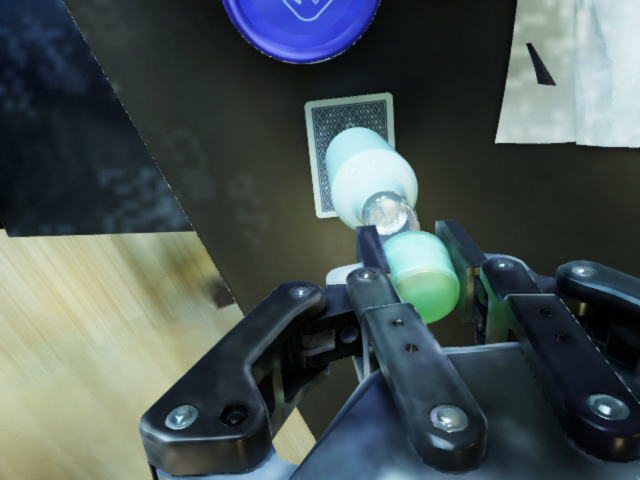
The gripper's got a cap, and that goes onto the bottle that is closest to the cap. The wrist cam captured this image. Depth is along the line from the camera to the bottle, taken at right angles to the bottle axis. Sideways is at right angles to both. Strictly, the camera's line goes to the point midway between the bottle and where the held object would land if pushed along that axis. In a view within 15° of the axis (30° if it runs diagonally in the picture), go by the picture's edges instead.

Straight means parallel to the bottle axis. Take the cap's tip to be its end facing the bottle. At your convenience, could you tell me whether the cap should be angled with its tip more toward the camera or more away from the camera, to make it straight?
Away
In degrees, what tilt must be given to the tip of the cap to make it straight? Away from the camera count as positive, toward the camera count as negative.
+9°
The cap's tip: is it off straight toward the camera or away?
Toward, by 9°.
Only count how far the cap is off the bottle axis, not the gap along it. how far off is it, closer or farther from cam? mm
closer, 1.8 mm
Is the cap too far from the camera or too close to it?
Too close to the camera, by 1.8 mm.
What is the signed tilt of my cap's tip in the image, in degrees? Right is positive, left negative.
6°
